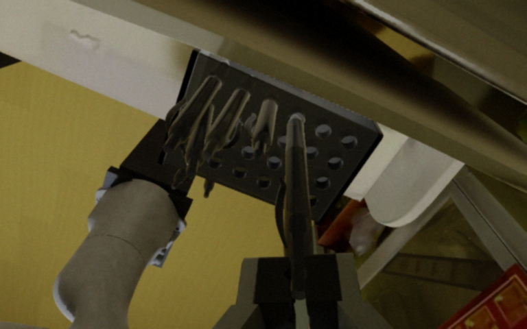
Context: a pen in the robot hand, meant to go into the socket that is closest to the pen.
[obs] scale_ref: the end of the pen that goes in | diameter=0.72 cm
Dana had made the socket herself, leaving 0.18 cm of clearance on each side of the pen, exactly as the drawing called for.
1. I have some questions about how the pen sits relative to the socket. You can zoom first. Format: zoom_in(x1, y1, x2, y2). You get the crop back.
zoom_in(240, 60, 340, 160)
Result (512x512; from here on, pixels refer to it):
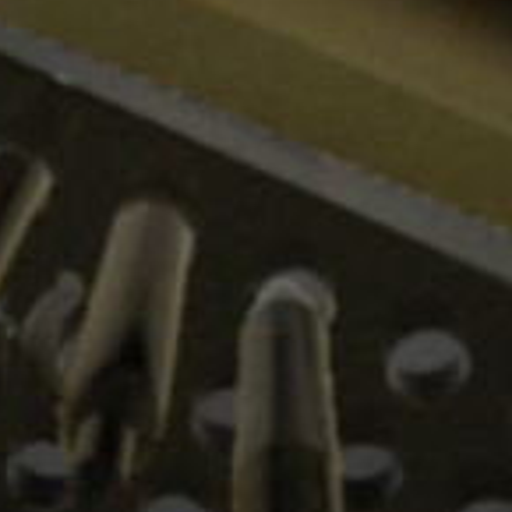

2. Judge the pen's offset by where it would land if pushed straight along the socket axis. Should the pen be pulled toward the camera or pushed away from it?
pushed

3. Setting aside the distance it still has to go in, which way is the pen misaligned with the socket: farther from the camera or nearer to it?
Nearer
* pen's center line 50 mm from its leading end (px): [287, 465]
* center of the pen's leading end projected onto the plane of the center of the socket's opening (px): [280, 266]
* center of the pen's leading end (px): [282, 290]
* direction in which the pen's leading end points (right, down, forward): [0.07, -0.49, 0.87]
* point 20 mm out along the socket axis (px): [297, 370]

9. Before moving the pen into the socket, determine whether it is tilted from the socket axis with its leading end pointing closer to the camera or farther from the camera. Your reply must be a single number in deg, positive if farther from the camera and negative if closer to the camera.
+1.1

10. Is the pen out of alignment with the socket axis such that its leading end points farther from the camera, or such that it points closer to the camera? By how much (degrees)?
farther, 1.1°
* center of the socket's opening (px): [293, 308]

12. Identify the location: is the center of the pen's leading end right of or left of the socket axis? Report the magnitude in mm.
left, 1.2 mm

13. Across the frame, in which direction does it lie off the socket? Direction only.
left
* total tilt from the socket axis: 1.3°
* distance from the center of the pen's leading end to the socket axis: 6.2 mm
